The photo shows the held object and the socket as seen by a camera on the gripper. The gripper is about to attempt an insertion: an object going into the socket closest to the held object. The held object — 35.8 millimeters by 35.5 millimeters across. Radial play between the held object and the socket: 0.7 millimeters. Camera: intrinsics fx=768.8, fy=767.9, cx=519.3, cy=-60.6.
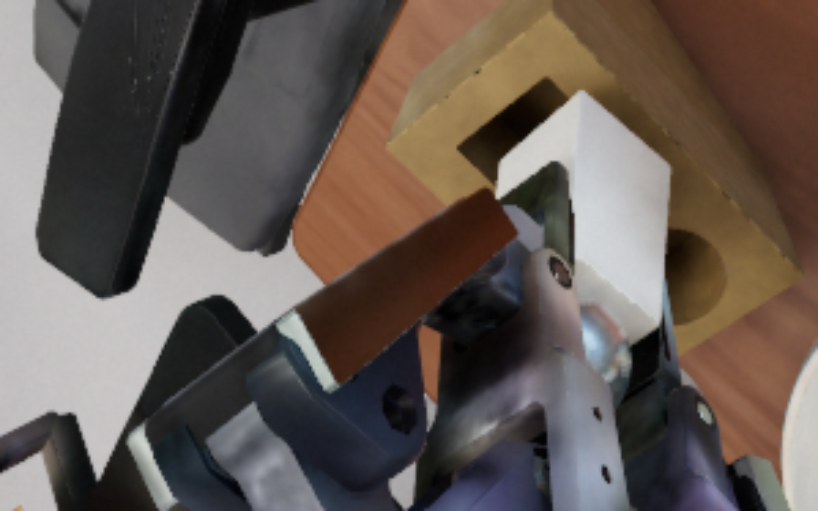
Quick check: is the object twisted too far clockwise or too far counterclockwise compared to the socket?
counterclockwise
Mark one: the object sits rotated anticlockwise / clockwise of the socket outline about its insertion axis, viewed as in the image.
anticlockwise
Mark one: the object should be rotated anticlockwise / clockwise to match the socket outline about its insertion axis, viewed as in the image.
clockwise
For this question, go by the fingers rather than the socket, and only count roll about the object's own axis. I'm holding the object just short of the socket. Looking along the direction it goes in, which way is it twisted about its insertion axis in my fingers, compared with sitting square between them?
Counterclockwise
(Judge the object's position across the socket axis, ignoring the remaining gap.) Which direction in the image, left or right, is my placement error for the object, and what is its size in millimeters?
Right, 12.4 mm
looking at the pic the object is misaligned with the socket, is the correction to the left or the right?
to the left
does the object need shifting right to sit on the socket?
no
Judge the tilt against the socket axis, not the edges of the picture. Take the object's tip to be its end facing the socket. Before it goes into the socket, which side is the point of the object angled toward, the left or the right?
It's angled toward the right.
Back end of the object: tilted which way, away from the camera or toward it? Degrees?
Away from the camera, 3°
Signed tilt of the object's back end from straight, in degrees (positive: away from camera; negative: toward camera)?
+3°
